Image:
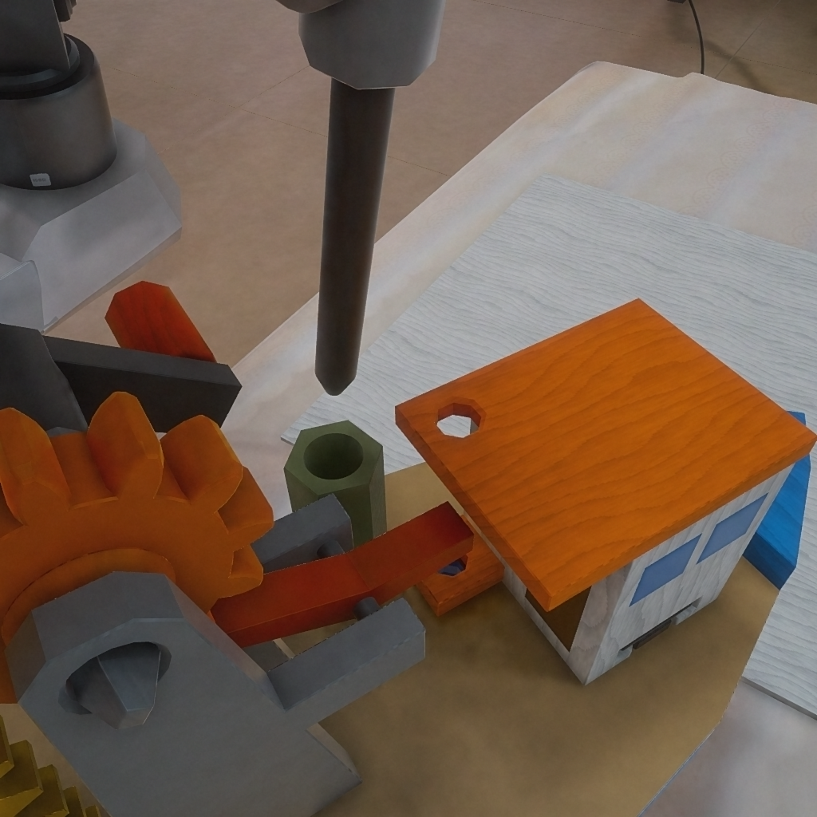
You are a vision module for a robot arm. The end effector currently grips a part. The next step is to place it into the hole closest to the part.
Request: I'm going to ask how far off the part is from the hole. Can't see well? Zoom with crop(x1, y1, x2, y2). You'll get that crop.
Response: crop(160, 200, 490, 530)
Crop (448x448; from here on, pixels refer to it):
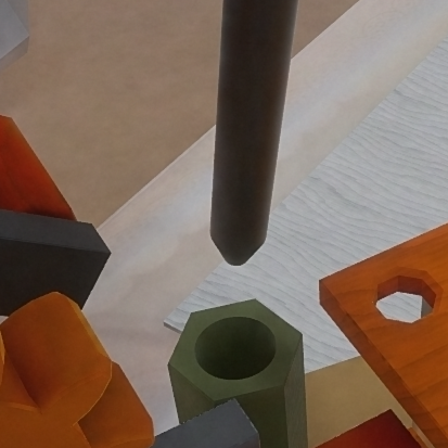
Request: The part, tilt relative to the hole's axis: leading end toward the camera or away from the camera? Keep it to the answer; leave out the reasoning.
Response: away
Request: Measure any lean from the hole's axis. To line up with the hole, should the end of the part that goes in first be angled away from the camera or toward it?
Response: toward
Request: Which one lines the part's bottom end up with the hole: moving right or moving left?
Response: left
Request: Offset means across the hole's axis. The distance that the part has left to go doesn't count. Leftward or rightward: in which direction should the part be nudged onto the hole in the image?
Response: Leftward
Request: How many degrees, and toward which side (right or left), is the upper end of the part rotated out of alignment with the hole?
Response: 6.6° to the right
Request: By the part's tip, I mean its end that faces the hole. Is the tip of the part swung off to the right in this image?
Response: No.
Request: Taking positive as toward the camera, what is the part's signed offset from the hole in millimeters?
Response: -7 mm
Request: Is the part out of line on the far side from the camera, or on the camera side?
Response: On the far side from the camera, 7 mm.
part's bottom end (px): (236, 256)
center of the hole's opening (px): (235, 347)
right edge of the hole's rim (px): (276, 342)
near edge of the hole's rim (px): (239, 379)
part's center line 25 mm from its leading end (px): (245, 158)
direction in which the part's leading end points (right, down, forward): [-0.14, 0.54, 0.83]
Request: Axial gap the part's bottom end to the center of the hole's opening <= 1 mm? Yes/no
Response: no
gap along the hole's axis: 15 mm
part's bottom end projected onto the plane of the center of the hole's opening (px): (242, 316)
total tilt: 13.1°
